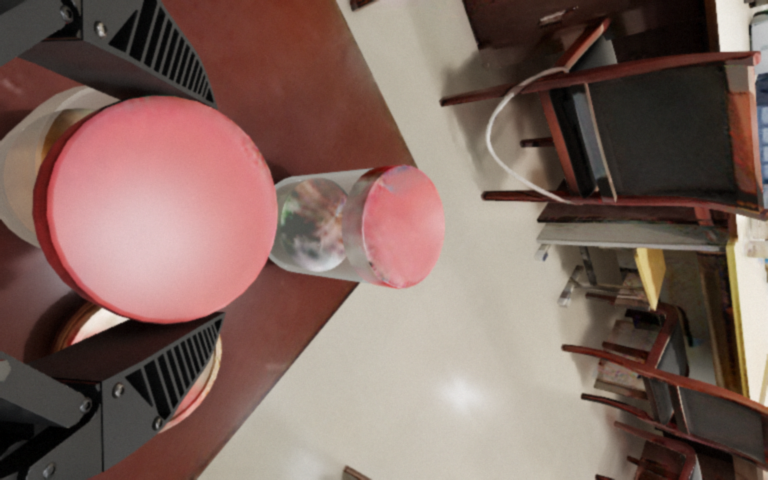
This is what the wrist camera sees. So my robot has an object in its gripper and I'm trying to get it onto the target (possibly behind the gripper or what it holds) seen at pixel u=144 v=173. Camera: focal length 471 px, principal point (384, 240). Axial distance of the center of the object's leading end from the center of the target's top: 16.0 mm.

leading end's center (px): (162, 210)
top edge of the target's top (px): (128, 80)
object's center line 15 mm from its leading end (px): (181, 211)
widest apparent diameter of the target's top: 196 px
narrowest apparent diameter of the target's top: 174 px
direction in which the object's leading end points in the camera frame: [-0.72, -0.05, 0.69]
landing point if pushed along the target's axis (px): (146, 211)
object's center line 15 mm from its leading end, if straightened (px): (180, 210)
